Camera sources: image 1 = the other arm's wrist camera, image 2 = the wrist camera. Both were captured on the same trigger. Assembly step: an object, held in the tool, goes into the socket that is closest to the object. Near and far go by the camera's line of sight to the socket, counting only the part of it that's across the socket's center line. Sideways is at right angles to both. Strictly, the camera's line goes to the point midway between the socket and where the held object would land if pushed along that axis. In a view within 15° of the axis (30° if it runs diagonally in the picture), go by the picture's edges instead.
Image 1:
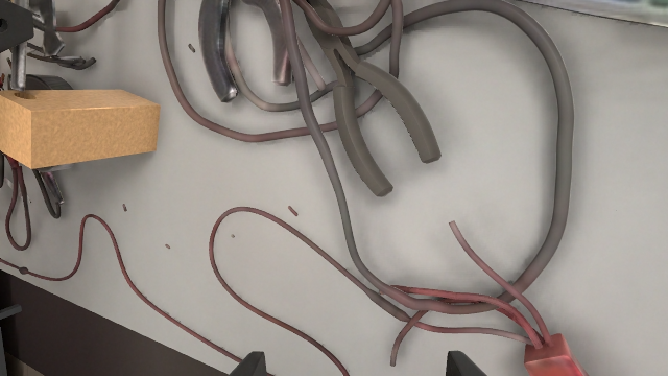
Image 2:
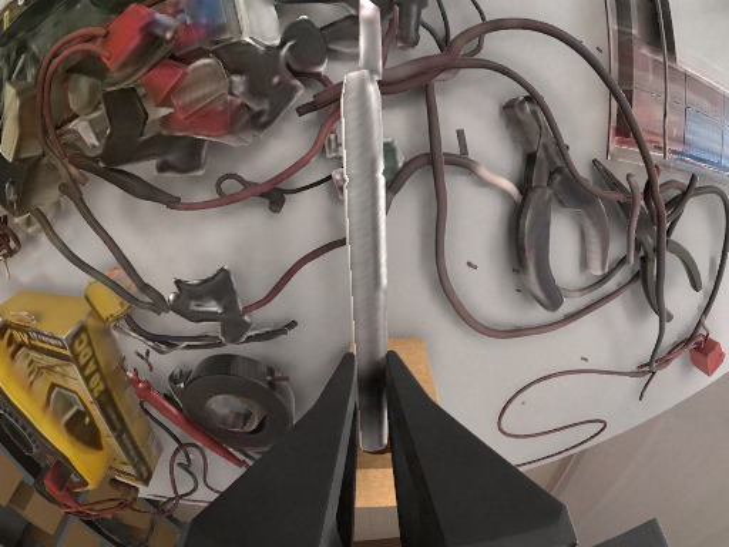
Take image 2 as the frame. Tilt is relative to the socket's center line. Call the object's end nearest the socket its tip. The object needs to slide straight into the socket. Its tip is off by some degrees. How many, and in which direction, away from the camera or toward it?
3 degrees, toward the camera.
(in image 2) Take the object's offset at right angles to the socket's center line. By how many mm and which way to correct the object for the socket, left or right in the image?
2.1 mm right
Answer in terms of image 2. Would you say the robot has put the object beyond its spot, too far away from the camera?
No
